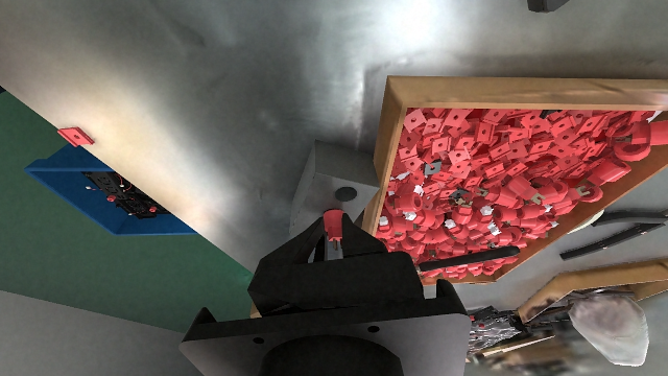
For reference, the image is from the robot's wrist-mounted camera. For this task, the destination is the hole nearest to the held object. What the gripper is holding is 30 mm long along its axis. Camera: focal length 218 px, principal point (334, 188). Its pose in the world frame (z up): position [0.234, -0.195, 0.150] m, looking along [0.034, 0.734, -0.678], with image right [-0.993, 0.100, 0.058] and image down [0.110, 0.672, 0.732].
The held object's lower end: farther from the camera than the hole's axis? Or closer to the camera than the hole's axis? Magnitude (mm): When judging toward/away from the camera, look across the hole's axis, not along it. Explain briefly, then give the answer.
Leading end at (333, 213), hole at (333, 214)
Gap along the axis ≈ 4.1 mm
Pushed straight in, it lands at (333, 209)
Its miss has a component of 5.7 px closer to the camera
Scale that way ≈ 0.71 px/mm
Offset = 5.7 / 0.71 = 8.0 mm
So: closer, 8.0 mm
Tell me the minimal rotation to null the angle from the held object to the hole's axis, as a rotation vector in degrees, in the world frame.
[15, 1, 0]
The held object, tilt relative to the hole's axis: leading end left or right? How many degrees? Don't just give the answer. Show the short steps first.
Leading end at (333, 213)
20 mm back along its center line: (336, 237)
If it were straight, that would be at (335, 234)
The difference has a component of 1.0 px right
At about 1.3 px/mm, that's 1.0 / 1.3 = 0.8 mm
Its rear end leans asin(0.8 / 20) = 2° that way, so its leading end points left
So: left, 2°
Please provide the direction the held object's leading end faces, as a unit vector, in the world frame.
[0.02, -0.27, -0.96]
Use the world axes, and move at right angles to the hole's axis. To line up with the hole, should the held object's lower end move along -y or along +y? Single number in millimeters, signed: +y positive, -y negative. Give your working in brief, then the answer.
Move right ≈ -0.6 mm, along [-1.00, 0.06, 0.00]
Move farther from the camera ≈ 8.0 mm, along [0.06, 1.00, 0.00]
y: -0.6 × 0.06 + 8.0 × 1.0 = 8.0 mm
So: 8.0
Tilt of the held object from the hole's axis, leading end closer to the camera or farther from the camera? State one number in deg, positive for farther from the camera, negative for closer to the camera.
-15
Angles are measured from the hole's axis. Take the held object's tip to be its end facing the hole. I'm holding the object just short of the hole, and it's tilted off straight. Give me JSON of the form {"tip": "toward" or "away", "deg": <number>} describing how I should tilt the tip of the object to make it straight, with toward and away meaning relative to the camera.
{"tip": "away", "deg": 15}
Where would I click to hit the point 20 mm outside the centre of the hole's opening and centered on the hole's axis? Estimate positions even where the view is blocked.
(334, 235)
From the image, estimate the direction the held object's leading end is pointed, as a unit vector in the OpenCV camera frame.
[-0.10, -0.88, 0.46]
